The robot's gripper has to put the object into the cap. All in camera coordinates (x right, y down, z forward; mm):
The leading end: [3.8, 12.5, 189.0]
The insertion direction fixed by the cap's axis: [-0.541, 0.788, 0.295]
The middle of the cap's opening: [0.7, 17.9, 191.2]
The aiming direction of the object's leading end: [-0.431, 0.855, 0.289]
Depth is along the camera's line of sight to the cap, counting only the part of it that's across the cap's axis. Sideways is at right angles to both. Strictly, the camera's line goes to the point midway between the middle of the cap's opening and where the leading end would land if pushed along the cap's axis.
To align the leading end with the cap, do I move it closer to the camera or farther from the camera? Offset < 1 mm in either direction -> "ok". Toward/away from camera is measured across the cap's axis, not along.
ok
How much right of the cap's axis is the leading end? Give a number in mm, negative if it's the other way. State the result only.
-0.5
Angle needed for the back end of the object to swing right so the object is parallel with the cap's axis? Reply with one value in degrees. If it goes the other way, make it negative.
7.4
